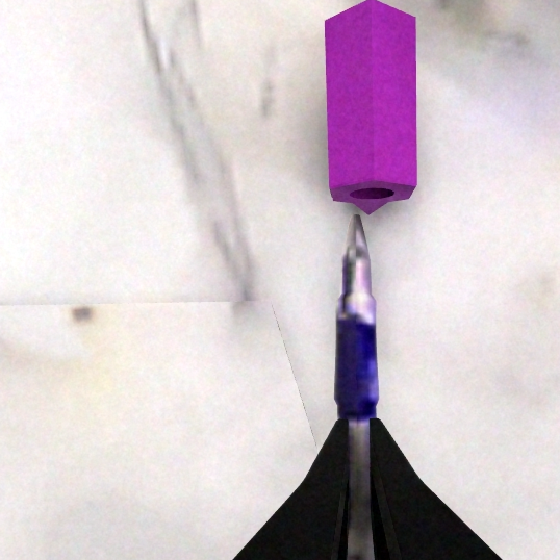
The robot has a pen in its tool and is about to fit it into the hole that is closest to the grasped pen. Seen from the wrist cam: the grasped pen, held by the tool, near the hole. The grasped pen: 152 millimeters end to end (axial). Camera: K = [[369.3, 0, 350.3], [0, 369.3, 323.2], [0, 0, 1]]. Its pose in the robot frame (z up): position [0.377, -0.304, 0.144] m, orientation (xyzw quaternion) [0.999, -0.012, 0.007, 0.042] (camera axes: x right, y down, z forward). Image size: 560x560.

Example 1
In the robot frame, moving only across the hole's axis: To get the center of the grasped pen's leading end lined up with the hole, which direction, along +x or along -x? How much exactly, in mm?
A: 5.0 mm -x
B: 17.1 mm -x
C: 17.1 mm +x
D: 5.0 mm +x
D
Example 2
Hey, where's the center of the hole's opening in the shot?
(371,194)
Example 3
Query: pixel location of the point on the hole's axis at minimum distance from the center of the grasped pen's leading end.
(372,214)
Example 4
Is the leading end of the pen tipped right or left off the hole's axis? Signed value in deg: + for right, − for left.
0
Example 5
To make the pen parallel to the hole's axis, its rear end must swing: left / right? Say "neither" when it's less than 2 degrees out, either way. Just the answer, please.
neither
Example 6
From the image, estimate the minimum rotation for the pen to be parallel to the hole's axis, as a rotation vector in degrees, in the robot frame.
[10, 0, 1]
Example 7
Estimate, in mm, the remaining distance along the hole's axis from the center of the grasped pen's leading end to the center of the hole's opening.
5.8 mm
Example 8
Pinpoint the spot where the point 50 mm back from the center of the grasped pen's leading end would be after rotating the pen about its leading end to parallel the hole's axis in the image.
(358,377)
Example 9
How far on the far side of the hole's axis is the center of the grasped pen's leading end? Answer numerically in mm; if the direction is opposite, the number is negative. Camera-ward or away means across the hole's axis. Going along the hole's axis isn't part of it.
1.7
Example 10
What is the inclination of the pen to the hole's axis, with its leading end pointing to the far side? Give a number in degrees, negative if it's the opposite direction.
10
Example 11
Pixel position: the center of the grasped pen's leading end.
(355,215)
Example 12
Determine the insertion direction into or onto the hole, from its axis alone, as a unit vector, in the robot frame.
[0.00, 1.00, 0.00]
